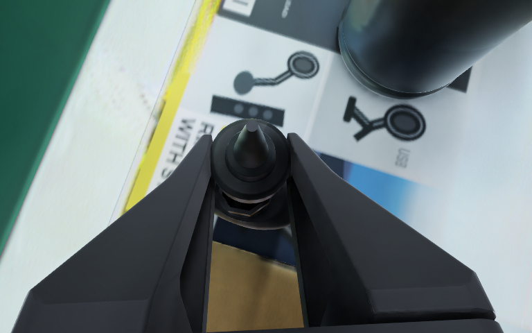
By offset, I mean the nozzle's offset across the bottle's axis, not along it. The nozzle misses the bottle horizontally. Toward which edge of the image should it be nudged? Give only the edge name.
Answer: left

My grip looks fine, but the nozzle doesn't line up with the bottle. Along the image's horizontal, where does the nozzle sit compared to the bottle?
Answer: To the right of it.

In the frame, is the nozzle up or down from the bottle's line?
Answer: It's up from the line in the frame.

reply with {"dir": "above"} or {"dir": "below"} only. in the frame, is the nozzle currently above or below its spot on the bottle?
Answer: {"dir": "above"}

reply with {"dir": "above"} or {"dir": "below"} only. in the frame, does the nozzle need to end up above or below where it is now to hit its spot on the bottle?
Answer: {"dir": "below"}
